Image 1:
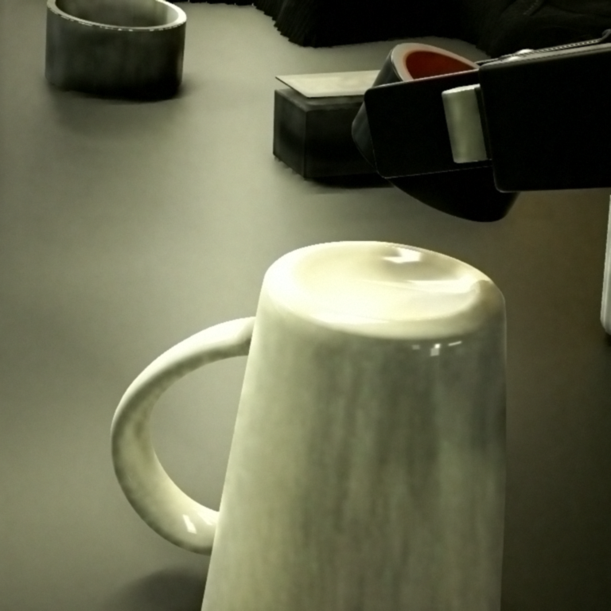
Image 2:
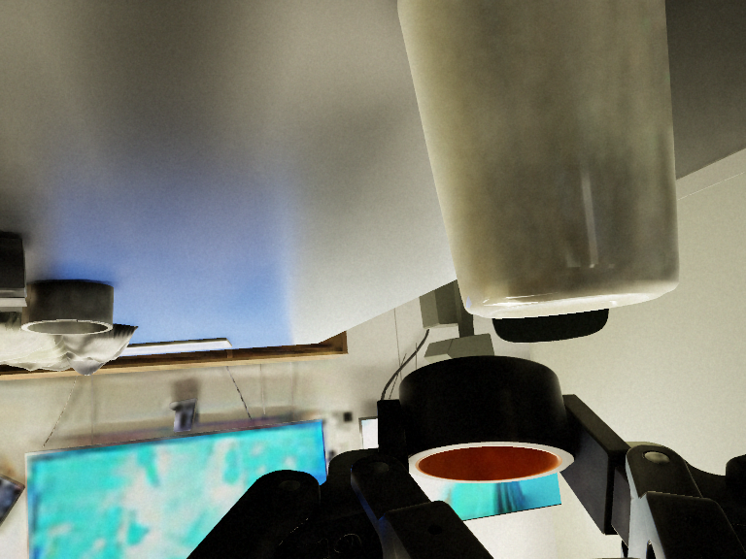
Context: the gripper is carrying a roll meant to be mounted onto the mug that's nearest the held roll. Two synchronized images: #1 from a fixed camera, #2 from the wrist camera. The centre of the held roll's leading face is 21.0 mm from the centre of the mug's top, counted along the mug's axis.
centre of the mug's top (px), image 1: [385, 278]
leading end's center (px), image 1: [430, 167]
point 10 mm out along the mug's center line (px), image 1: [389, 241]
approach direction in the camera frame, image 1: [-0.08, 0.91, 0.41]
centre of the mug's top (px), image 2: [566, 307]
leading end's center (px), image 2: [476, 386]
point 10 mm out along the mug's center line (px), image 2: [571, 340]
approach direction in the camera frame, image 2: [-0.08, -0.98, 0.17]
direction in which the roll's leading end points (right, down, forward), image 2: [0.01, -0.84, 0.54]
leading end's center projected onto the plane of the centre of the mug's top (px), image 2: [468, 317]
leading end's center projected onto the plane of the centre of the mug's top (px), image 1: [421, 242]

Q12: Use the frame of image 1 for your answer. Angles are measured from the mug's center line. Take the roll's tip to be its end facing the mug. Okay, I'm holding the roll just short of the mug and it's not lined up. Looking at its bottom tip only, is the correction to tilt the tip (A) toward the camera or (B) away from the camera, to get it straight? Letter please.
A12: A

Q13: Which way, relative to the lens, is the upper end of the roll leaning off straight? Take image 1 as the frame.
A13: Toward the lens

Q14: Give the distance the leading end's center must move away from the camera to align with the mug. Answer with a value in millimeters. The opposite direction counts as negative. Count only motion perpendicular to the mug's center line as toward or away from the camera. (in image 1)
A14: -27

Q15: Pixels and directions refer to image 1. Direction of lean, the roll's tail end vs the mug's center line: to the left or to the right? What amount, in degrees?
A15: 22 degrees right

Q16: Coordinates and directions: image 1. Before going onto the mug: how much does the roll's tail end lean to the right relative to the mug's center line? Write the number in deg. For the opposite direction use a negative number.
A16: +22
